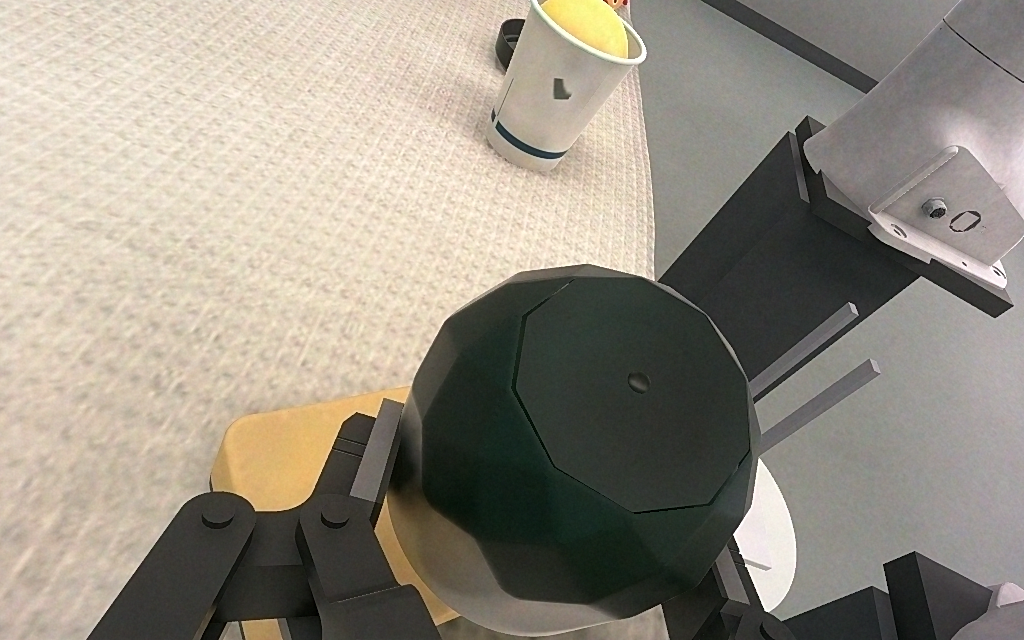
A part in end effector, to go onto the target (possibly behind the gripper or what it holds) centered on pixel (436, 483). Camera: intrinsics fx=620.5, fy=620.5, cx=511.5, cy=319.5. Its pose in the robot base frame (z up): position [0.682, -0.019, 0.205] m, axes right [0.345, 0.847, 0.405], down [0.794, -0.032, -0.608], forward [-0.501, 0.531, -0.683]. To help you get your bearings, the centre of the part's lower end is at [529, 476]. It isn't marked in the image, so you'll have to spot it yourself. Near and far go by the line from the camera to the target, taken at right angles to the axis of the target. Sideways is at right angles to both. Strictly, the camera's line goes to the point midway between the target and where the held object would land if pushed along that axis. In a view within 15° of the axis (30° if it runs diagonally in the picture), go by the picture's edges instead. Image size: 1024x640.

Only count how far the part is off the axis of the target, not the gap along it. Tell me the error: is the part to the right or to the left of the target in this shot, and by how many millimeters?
To the right, 19 millimeters
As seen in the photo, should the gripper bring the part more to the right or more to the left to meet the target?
It should bring it more to the left.
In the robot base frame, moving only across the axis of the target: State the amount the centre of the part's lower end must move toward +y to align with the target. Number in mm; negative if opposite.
-9
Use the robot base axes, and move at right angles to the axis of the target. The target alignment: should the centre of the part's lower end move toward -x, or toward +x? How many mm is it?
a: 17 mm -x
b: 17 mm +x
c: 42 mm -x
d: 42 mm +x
a
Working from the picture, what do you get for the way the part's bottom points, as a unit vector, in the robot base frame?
[-0.14, 0.21, -0.97]
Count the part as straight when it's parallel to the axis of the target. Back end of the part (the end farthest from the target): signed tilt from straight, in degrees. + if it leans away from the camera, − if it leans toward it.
-15°
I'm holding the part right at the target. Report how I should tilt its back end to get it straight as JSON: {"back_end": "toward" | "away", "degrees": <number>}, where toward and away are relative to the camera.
{"back_end": "away", "degrees": 15}
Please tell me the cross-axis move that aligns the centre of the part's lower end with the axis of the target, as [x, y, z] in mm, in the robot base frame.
[-17.0, -9.0, 0.0]
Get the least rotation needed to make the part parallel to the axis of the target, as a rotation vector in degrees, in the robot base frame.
[-12, -8, 0]
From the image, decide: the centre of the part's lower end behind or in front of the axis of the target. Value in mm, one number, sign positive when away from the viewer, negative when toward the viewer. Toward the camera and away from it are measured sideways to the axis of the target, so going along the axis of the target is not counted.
-2
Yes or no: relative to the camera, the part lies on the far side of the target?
No
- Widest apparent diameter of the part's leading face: 293 px
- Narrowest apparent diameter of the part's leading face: 267 px
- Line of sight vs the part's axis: 22°
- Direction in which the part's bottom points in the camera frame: [-0.26, 0.47, 0.84]
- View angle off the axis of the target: 31°
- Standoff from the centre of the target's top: 37 mm
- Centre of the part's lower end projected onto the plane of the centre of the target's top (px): [478, 529]
